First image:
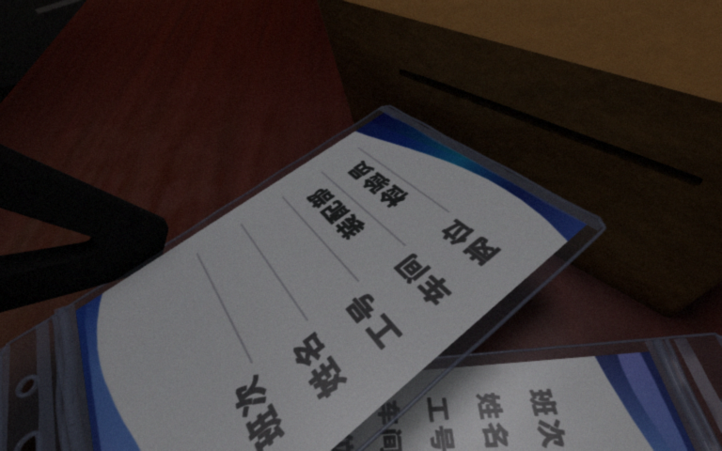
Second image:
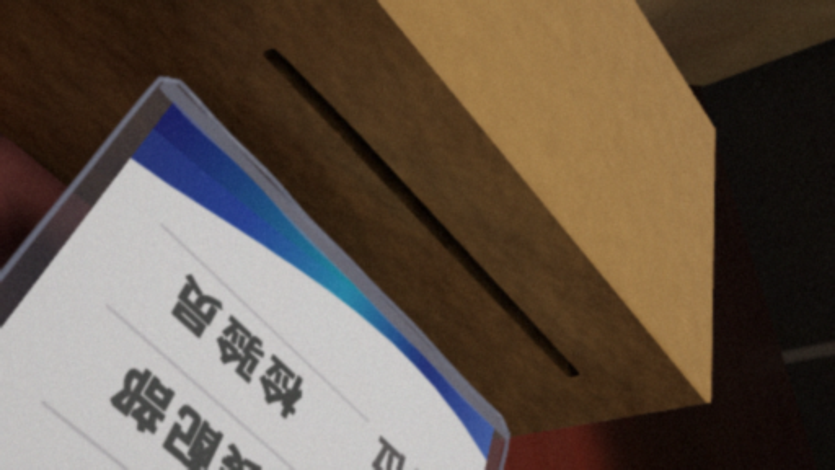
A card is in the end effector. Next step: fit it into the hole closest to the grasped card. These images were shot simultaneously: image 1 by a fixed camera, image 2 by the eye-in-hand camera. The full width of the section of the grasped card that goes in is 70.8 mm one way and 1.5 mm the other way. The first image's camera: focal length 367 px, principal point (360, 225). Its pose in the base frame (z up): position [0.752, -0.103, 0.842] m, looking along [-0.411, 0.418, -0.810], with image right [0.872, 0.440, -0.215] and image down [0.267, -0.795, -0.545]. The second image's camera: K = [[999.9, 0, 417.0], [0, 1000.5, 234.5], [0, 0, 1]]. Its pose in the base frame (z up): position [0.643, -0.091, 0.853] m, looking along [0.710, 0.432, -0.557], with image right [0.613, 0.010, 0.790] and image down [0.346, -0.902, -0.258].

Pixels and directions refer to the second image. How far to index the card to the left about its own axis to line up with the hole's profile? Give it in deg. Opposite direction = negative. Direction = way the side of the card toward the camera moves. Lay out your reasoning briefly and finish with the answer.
Across its leading end, its midline runs from (172, 74) to (506, 421)
Matched to the hole, that would run from (189, 63) to (489, 425)
So it's rolled about 5° to the left
Answer: -5

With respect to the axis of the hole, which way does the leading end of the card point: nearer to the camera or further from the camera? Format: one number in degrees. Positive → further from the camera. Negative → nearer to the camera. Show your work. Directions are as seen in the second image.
If it were straight, the card would be seen about 54° from end-on
It's seen about 46° from end-on
Its back end leans 54 - 46 = 8° nearer to the camera, so its leading end points further from the camera
Answer: 8

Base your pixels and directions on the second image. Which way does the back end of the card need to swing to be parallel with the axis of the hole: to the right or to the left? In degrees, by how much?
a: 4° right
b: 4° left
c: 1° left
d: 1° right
a
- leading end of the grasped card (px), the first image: (472, 149)
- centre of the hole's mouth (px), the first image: (516, 114)
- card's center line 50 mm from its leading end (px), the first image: (309, 268)
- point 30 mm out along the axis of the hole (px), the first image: (433, 200)
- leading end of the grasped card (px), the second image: (356, 265)
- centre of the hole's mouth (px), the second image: (444, 236)
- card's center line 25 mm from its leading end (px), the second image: (295, 410)
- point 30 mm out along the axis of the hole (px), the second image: (397, 428)
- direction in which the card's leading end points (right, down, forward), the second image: [0.24, -0.64, 0.73]
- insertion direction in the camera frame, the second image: [0.20, -0.75, 0.63]
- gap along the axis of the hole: 7.3 mm
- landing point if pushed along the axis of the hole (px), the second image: (369, 224)
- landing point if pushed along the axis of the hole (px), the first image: (490, 131)

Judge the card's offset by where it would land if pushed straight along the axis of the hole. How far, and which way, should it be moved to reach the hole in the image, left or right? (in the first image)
1.7 mm right

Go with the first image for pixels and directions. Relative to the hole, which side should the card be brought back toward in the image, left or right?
Right
